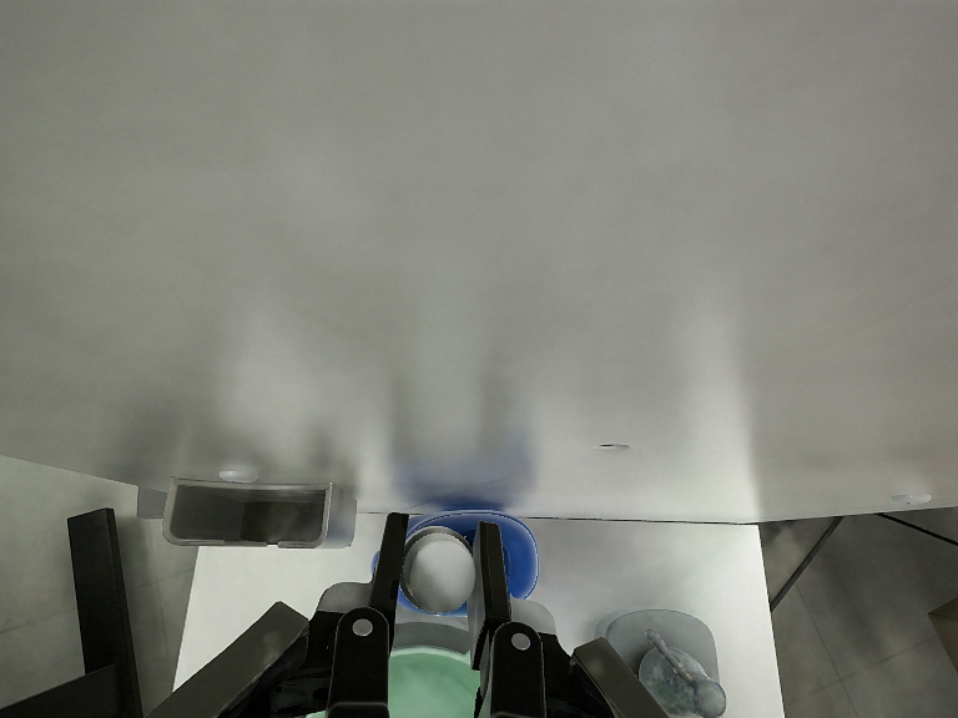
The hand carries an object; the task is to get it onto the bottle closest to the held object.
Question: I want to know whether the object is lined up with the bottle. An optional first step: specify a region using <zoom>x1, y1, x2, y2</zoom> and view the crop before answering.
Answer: <zoom>310, 480, 540, 710</zoom>
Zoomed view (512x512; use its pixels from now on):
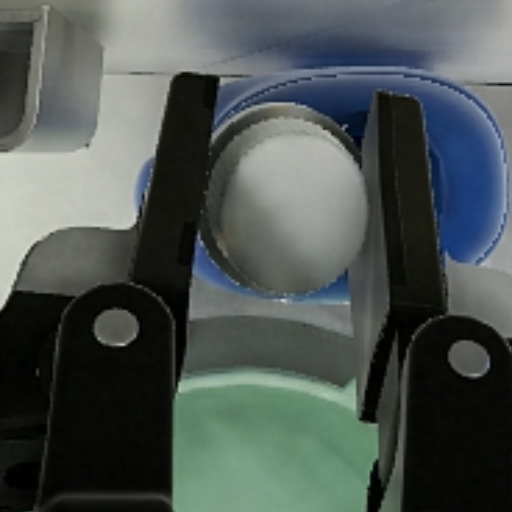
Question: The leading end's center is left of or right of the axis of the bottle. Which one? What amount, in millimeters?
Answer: left, 14.9 mm
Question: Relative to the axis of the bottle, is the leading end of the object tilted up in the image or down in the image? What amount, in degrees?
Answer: up, 3°
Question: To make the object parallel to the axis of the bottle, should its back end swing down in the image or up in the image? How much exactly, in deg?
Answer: up, 3°
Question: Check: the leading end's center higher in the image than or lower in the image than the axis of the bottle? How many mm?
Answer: lower, 0.5 mm
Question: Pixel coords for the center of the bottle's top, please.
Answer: [378, 189]
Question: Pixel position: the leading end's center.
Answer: [277, 193]
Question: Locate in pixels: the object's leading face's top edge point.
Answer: [280, 102]
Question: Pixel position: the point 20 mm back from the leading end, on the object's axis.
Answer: [290, 206]
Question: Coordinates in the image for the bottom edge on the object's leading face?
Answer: [274, 288]
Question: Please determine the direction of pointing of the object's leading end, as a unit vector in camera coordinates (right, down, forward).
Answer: [-0.16, 0.27, 0.95]
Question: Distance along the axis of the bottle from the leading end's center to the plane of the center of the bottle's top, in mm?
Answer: Unclear from nearly end-on: about 0 to 11 mm. A look from the side would help.
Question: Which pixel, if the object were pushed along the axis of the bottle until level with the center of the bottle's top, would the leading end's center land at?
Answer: [277, 192]
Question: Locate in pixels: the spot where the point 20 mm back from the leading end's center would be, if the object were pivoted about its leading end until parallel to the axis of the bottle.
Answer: [281, 197]
